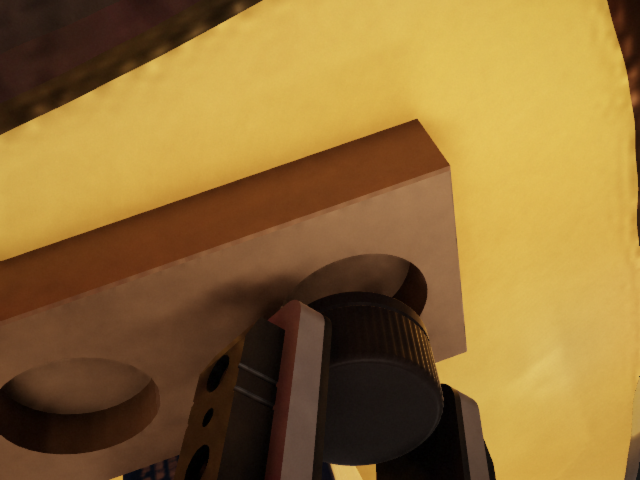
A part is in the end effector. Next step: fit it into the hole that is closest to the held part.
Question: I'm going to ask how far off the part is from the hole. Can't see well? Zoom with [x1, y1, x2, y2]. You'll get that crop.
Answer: [190, 150, 520, 480]
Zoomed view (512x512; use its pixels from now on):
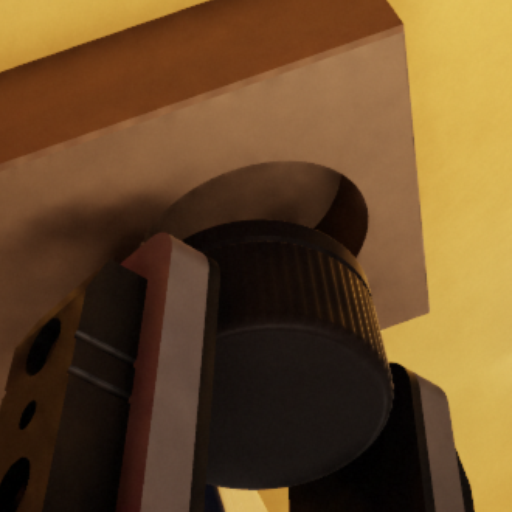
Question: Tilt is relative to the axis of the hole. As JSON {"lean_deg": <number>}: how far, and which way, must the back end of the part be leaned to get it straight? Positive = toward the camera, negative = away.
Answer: {"lean_deg": -10}
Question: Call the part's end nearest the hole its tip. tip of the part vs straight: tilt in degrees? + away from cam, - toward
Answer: +10°
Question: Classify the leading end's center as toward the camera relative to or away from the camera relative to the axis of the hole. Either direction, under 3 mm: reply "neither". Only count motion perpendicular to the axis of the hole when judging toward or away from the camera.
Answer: neither
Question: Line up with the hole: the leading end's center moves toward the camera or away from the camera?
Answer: Toward
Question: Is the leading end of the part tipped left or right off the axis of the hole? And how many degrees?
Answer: Right, 10°
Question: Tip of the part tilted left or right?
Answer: Right
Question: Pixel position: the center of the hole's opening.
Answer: (253, 251)
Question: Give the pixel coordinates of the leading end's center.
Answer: (252, 308)
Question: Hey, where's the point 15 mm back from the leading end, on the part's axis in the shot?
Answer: (263, 400)
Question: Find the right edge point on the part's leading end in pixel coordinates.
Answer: (367, 278)
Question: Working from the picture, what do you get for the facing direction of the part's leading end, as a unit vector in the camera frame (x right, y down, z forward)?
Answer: [-0.05, -0.57, 0.82]
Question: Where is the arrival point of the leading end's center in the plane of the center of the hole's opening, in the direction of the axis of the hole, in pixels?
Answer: (235, 264)
